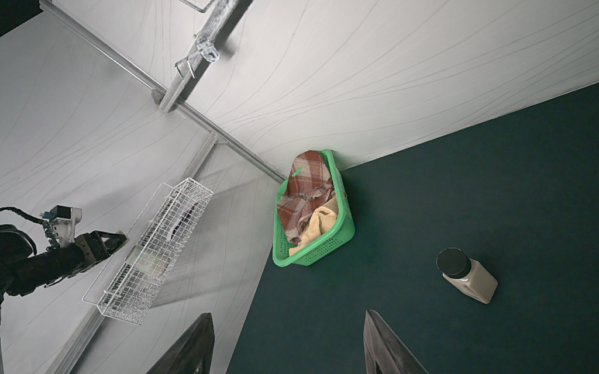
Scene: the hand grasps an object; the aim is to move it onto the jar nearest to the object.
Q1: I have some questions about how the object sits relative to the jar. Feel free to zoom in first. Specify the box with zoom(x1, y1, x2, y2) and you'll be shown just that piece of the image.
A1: zoom(70, 210, 170, 310)
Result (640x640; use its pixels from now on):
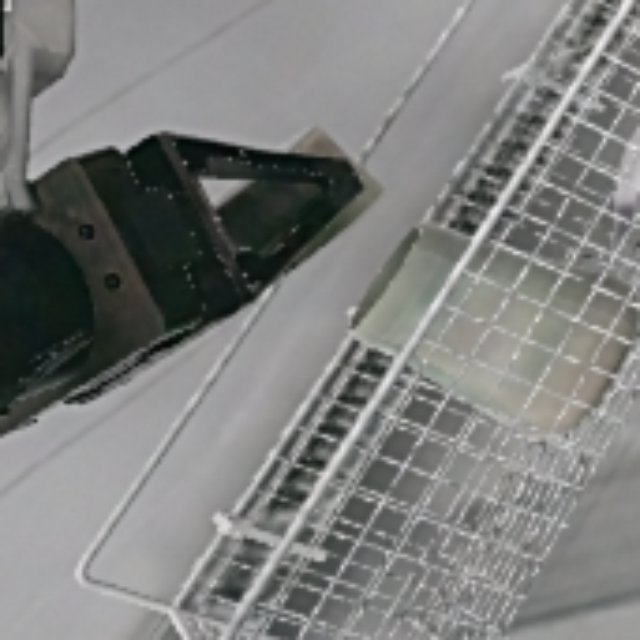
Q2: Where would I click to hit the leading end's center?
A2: [326, 234]
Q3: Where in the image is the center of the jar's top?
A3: [384, 276]
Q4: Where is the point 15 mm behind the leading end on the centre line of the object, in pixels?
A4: [295, 207]
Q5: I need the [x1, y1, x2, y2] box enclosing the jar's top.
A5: [346, 220, 422, 334]
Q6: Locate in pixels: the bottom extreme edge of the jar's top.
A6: [346, 334]
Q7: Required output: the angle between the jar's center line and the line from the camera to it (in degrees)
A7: 84
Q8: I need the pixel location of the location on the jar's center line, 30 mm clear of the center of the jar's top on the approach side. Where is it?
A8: [304, 242]
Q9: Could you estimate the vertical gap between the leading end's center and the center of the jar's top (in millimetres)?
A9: 24.6
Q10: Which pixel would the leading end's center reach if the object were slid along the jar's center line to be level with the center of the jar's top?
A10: [390, 261]
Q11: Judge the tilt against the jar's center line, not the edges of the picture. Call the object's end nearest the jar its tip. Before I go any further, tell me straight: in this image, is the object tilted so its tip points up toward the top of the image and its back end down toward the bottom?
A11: No
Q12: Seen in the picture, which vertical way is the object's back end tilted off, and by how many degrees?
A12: Up, 18°
